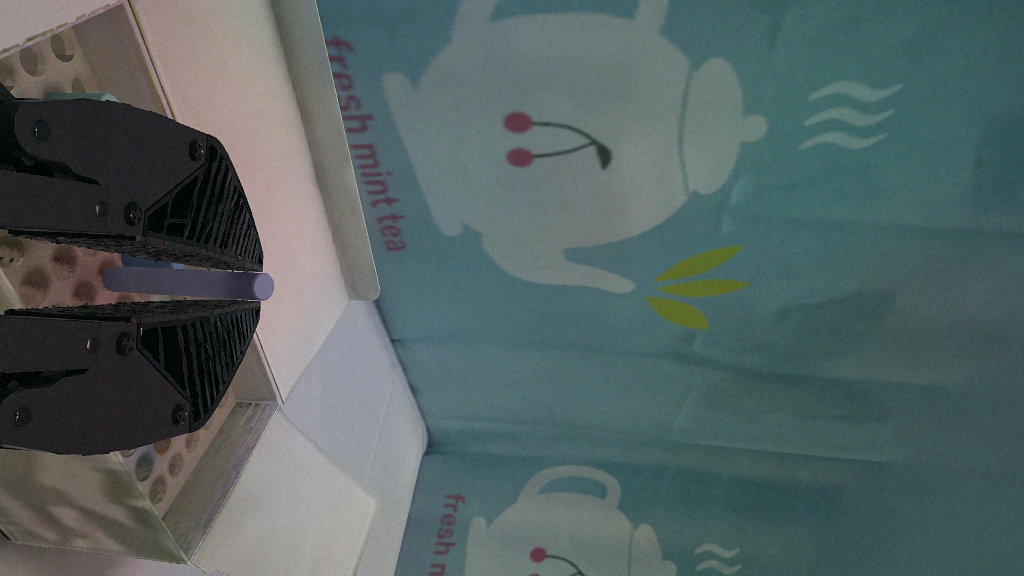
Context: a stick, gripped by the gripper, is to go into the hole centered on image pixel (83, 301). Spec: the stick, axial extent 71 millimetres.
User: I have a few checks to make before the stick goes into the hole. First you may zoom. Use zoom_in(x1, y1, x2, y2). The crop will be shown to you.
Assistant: zoom_in(10, 190, 210, 390)
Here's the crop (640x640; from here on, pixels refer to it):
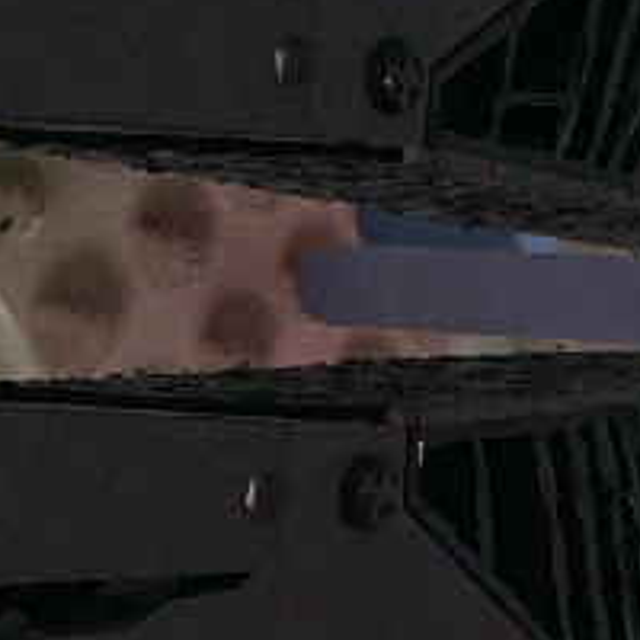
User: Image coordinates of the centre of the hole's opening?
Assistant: (234, 357)
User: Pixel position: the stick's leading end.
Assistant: (336, 284)
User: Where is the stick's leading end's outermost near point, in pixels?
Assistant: (294, 281)
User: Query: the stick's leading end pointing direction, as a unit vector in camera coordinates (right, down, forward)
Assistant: [-0.88, -0.04, 0.48]
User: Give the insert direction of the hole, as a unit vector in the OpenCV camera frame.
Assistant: [-0.99, -0.05, 0.16]
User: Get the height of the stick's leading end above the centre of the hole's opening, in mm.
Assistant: 2.6 mm
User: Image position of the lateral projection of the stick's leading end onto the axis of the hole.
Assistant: (258, 358)
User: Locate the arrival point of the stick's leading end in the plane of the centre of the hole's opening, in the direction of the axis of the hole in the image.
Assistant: (314, 283)
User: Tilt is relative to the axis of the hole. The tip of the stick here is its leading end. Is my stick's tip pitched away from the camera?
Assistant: Yes.
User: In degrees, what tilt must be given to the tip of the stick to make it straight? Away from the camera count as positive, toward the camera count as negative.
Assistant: -20°
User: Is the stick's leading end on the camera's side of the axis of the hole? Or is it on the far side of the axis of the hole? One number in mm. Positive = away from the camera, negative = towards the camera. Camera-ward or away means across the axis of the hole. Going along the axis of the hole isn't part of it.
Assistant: 9.6
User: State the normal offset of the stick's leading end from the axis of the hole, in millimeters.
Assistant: 12.4 mm
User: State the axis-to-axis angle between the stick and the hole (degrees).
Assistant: 20°
